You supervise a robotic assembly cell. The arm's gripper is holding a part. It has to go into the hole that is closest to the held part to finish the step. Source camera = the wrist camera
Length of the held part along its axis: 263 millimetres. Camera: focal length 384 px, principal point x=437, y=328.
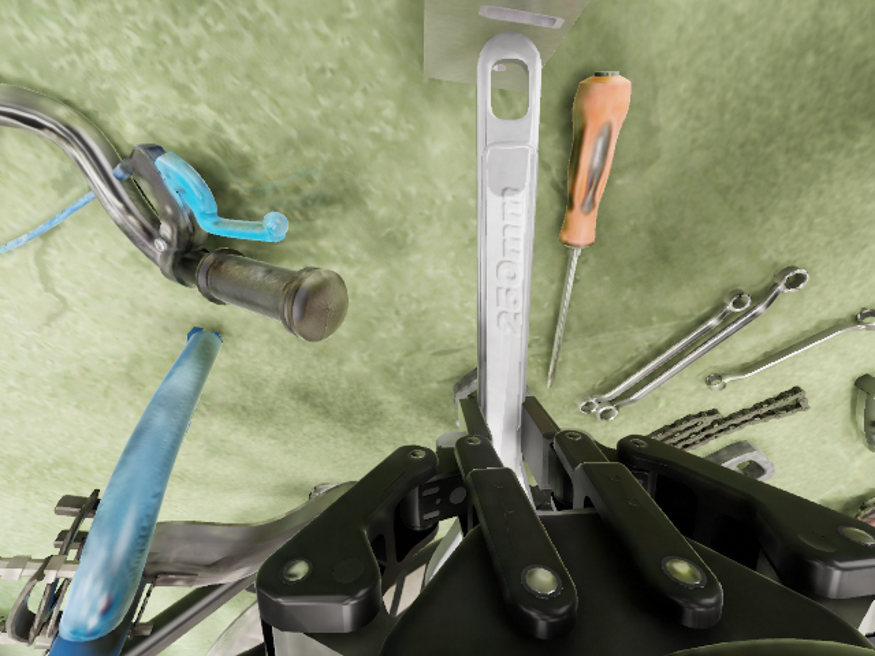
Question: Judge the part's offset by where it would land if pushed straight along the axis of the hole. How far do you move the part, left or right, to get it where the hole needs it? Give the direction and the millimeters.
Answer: 3.4 mm right
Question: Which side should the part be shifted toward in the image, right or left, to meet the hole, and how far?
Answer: Right, 3.4 mm
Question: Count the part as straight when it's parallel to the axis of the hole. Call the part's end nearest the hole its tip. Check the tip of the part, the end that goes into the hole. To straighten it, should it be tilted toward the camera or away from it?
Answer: Toward the camera
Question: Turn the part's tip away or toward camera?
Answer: toward
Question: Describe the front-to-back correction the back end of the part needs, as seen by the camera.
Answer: Leaning away from the camera
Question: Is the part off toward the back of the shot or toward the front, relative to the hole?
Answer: Toward the back
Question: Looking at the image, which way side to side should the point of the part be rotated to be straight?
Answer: Right
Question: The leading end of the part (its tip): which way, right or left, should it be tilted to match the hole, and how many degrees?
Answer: Right, 7°
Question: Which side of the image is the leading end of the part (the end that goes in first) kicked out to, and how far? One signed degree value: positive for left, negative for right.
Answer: 7°
